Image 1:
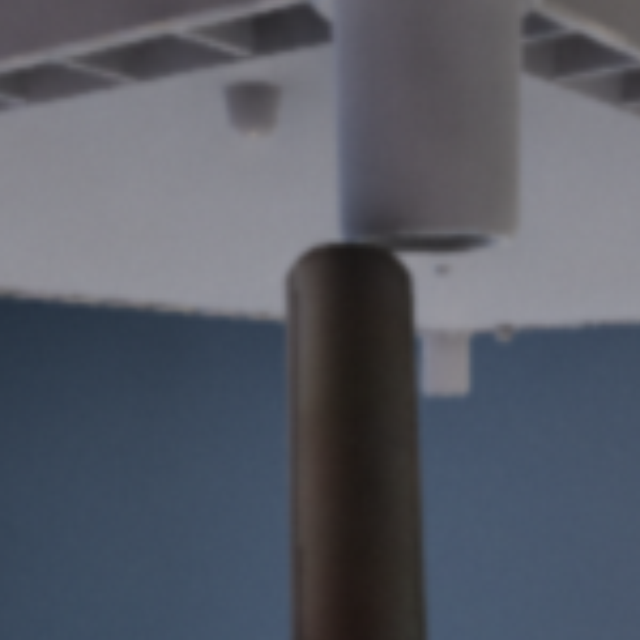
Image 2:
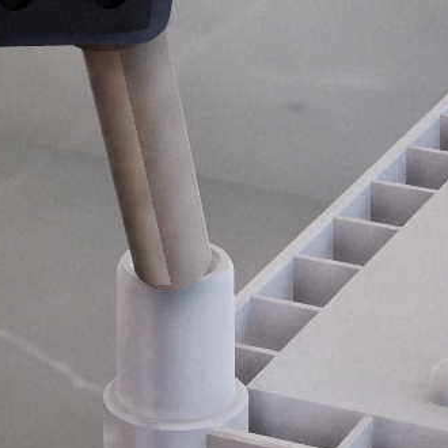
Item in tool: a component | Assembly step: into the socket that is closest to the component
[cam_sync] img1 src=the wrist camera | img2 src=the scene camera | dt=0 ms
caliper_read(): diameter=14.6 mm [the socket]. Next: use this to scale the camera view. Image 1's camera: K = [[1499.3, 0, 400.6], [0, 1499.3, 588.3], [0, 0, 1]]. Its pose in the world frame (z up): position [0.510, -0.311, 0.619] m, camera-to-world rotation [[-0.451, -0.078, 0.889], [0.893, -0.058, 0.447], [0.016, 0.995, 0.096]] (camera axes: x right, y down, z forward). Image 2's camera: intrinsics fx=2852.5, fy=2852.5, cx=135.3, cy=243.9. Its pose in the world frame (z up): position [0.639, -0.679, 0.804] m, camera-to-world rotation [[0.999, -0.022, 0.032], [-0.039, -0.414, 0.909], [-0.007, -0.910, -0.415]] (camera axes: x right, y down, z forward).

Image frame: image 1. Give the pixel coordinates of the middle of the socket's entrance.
(429, 243)
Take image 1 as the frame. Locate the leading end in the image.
(348, 257)
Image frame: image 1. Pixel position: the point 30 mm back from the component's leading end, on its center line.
(346, 530)
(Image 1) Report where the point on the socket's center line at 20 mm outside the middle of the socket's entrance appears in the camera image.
(432, 422)
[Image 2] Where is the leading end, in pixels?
(174, 274)
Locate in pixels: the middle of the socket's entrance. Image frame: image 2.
(175, 260)
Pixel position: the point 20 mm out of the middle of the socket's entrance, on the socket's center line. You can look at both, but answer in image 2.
(175, 153)
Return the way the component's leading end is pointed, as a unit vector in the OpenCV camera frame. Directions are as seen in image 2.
[0.19, 0.84, 0.52]
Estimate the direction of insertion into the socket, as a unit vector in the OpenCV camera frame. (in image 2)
[0.01, 0.91, 0.42]
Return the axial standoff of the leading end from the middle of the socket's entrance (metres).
0.0021 m
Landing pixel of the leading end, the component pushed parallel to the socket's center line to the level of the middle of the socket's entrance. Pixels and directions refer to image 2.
(174, 286)
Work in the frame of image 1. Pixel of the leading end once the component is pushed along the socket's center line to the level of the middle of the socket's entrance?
(347, 237)
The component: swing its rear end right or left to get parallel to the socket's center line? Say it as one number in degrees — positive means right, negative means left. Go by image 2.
11
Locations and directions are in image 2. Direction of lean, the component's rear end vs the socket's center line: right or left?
left
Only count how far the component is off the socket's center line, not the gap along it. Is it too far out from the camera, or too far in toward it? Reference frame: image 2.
Too far in toward the camera, 10.4 mm.
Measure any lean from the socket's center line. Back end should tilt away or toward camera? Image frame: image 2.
away
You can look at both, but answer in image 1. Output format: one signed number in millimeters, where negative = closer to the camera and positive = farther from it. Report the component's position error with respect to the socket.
-5.3
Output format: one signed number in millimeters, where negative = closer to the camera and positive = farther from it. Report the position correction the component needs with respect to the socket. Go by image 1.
5.3
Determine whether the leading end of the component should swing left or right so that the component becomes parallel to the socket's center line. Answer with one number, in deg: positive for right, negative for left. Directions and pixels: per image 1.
-1
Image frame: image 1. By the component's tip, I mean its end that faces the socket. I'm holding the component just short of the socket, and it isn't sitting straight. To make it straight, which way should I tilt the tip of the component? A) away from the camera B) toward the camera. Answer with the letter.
B
